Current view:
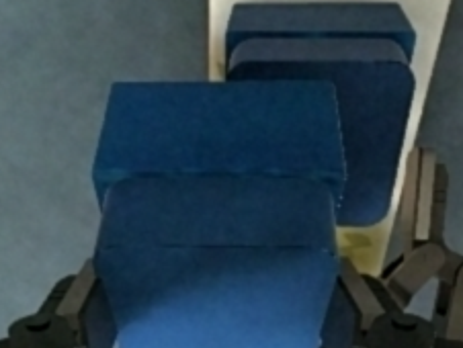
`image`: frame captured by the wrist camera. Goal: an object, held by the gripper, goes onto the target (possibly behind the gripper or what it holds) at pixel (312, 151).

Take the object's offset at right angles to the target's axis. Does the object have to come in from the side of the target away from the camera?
Yes
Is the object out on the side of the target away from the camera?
Yes
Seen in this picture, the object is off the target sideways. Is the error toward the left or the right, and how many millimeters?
Toward the left, 29.4 mm
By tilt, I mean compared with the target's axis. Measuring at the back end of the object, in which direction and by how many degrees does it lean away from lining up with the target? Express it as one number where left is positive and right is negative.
-4°
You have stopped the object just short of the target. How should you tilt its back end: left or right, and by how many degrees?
Left, 4°
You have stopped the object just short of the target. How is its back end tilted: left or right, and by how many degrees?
Right, 4°
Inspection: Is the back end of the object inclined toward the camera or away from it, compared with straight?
The back end is inclined 14° away from the camera.
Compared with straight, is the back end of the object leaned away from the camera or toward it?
Away from the camera
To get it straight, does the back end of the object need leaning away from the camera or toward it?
Toward the camera
